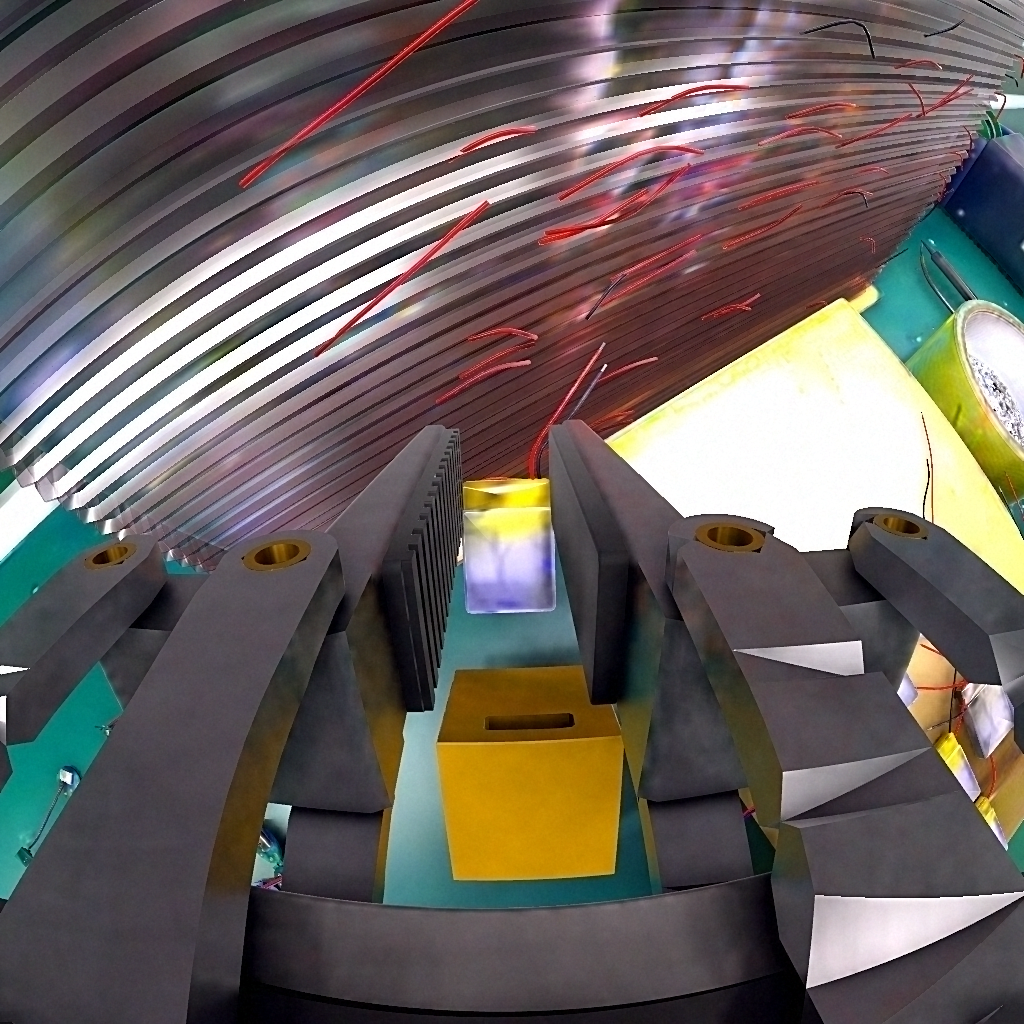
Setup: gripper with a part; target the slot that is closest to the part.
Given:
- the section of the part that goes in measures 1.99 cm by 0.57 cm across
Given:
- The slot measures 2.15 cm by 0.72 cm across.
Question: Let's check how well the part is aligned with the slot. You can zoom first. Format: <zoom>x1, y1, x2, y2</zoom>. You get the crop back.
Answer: <zoom>240, 320, 790, 870</zoom>
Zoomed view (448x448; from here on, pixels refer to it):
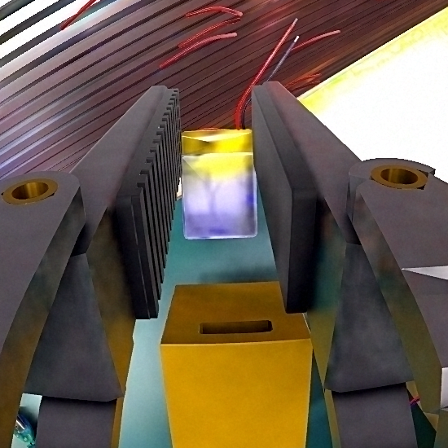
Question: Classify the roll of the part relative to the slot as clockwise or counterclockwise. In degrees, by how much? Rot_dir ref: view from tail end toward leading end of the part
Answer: clockwise, 1 degree
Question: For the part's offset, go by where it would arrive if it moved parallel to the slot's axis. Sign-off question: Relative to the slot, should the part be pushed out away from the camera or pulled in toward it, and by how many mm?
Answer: In toward the camera, 1.6 mm
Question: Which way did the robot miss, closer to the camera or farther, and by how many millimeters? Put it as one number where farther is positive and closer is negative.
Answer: +1.6 mm
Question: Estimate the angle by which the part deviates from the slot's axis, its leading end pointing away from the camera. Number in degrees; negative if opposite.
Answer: 0
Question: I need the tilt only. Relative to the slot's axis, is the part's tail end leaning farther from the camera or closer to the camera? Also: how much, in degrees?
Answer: 0 degrees
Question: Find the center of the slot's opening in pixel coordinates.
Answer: (235, 327)
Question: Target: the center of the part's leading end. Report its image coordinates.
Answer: (220, 236)
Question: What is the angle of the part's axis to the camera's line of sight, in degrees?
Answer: 73 degrees
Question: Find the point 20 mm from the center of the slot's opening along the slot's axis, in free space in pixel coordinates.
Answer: (233, 265)
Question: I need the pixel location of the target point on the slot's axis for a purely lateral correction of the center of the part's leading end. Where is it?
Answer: (232, 237)
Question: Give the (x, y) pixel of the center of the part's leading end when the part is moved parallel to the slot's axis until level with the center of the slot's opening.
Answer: (224, 325)
